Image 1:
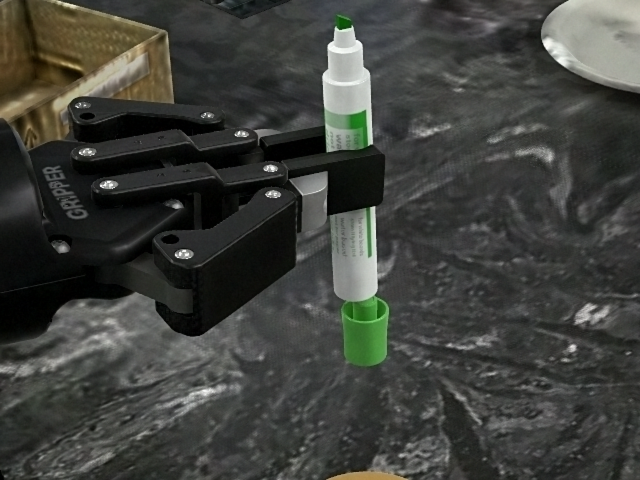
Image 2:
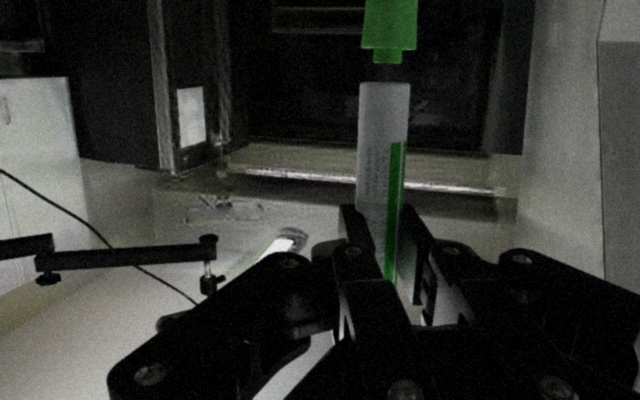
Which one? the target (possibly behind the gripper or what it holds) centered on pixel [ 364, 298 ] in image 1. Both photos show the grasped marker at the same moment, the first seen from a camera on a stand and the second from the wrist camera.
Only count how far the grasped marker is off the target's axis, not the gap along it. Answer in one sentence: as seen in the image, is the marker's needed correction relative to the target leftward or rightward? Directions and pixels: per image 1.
Its needed correction is rightward.

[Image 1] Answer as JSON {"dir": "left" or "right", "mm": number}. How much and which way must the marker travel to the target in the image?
{"dir": "right", "mm": 3.5}

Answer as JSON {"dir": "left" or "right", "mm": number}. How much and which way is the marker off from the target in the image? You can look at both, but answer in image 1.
{"dir": "left", "mm": 3.5}

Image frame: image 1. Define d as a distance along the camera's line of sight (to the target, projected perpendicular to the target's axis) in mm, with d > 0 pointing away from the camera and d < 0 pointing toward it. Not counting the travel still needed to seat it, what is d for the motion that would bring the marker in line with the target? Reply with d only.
2.8

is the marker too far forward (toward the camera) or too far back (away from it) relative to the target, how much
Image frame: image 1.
too far forward, 2.8 mm

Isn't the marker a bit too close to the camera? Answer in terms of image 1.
Yes
